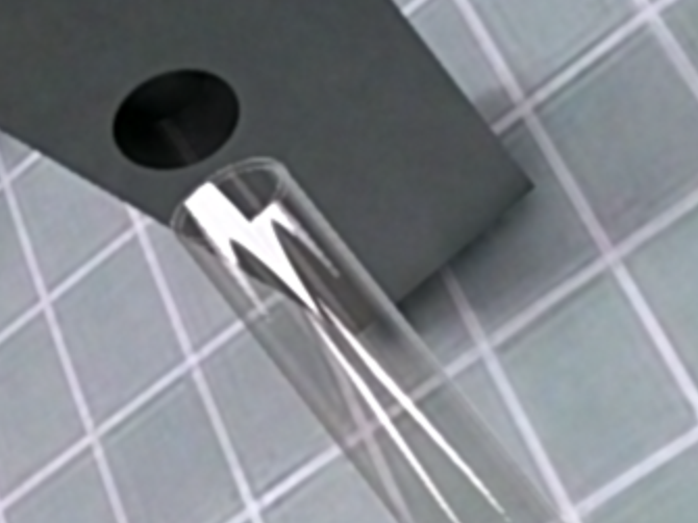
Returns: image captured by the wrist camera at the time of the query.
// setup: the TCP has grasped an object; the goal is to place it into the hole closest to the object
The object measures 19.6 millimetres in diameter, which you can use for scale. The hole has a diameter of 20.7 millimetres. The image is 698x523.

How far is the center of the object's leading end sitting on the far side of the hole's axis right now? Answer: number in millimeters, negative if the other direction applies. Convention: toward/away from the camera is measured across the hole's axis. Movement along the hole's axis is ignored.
-3.5
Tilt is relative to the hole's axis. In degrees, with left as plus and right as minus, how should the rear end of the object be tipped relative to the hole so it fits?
+3.8°
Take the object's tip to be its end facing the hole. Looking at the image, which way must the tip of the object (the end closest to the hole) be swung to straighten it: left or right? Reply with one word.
right
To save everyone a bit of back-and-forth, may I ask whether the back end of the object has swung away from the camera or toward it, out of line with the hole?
Away
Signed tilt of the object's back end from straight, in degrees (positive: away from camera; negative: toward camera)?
+14.4°
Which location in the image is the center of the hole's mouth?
(178, 121)
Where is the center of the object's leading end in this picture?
(229, 200)
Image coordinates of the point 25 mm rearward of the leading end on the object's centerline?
(326, 324)
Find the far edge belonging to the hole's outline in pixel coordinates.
(204, 160)
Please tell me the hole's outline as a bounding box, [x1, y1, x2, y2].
[112, 69, 240, 170]
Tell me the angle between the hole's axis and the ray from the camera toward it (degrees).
44.3
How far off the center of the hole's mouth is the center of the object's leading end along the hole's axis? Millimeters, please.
22.5 mm
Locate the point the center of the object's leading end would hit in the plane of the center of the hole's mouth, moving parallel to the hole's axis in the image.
(167, 108)
